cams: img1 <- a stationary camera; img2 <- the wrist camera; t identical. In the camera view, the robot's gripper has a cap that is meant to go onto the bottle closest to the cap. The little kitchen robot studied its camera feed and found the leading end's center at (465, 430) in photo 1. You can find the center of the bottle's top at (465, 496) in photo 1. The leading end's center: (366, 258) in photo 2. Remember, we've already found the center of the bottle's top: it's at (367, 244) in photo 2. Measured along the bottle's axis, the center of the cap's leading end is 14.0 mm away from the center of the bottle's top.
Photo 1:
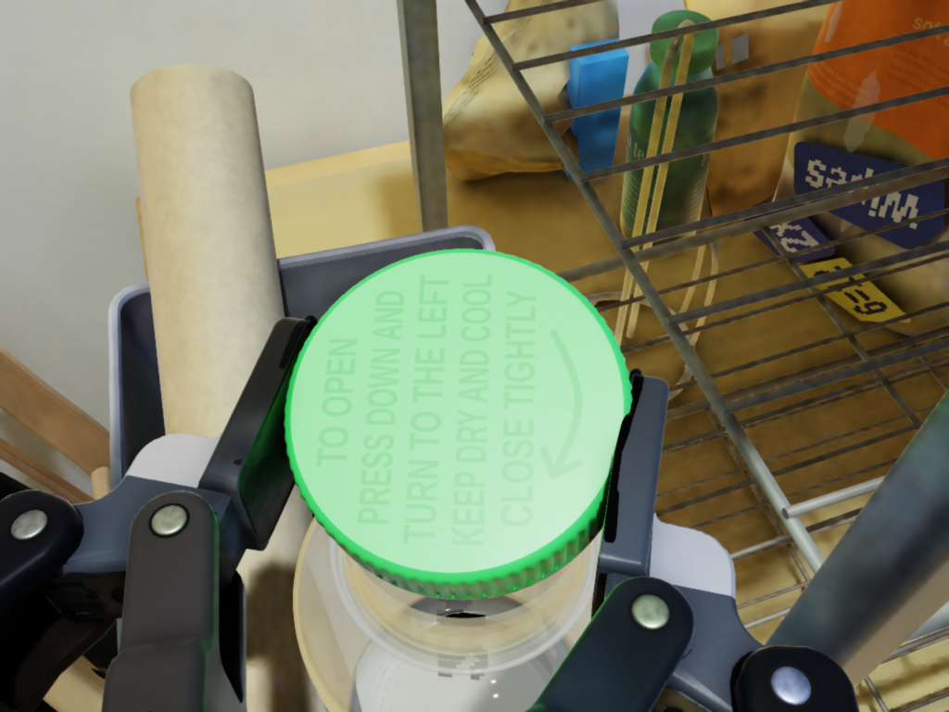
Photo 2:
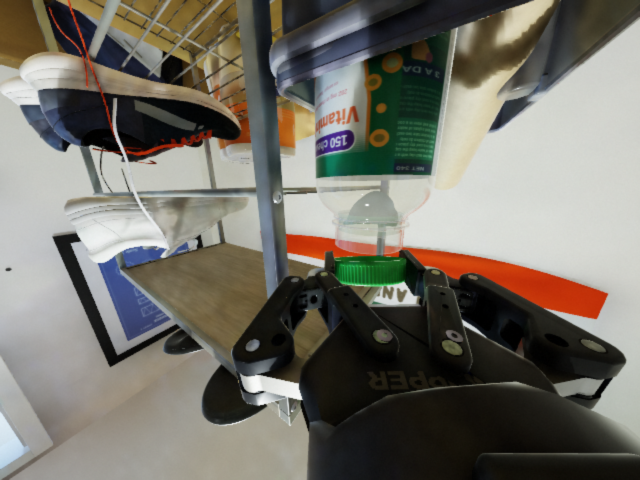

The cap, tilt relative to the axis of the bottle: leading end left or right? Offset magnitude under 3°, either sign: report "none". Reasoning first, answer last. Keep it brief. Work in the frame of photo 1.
Leading end at (465, 430)
10 mm back along its center line: (459, 414)
If it were straight, that would be at (464, 399)
The difference has a component of 5.5 px left
At about 5.85 px/mm, that's 5.5 / 5.85 = 0.9 mm
Its back end leans asin(0.9 / 10) = 5° that way, so its leading end points right
Final answer: Right

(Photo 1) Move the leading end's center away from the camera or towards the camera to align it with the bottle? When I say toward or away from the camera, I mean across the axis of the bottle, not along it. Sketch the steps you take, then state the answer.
Photo 1: leading end at (465, 430), bottle at (465, 496)
Photo 2: leading end at (366, 258), bottle at (367, 244)
Let g be the gap along the axis, d the offset away from photo 1's camera, and s the offset to the right in photo 1
s ≈ 0.3 mm
In photo 1 it looks 11.7 mm out along the axis: 0.47 g + 0.88 d = 11.7
In photo 2 it looks 11.8 mm out along the axis: 0.96 g - 0.28 d - 0.01 s = 11.8
Solving: g = 14.0 mm, d = 5.8 mm
Final answer: Towards

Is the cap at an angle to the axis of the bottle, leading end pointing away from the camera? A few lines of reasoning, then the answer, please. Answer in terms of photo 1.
If it were straight, the cap would be seen about 32° from end-on
It's seen about 17° from end-on
Its back end leans 32 - 17 = 15° towards the camera, so its leading end points away from the camera
Final answer: Yes

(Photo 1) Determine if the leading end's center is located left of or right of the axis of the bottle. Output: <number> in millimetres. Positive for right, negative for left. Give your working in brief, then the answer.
Leading end at (465, 430), bottle at (465, 496)
Gap along the axis ≈ 14.0 mm
Pushed straight on, it lands at (466, 469)
Its miss has a component of 1.8 px right
Scale that way ≈ 5.23 px/mm
Offset = 1.8 / 5.23 = 0.3 mm
Final answer: 0.3

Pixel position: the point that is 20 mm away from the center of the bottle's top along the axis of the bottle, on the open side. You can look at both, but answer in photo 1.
(463, 440)

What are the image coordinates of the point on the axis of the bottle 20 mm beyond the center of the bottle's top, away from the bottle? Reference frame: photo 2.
(366, 267)

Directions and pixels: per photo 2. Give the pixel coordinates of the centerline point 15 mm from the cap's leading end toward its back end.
(367, 276)

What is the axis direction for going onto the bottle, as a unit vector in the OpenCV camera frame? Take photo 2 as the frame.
[-0.01, -0.96, -0.27]

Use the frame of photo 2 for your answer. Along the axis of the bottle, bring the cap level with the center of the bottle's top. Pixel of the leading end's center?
(367, 242)

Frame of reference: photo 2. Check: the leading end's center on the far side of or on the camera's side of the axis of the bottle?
Far side

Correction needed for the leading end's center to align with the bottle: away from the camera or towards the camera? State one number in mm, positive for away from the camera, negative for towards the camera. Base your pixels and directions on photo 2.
-5.8

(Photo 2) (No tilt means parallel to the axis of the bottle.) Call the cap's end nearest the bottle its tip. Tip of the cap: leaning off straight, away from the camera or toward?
Away

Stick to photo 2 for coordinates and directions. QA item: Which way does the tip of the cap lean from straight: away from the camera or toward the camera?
The tip leans 16° away from the camera.
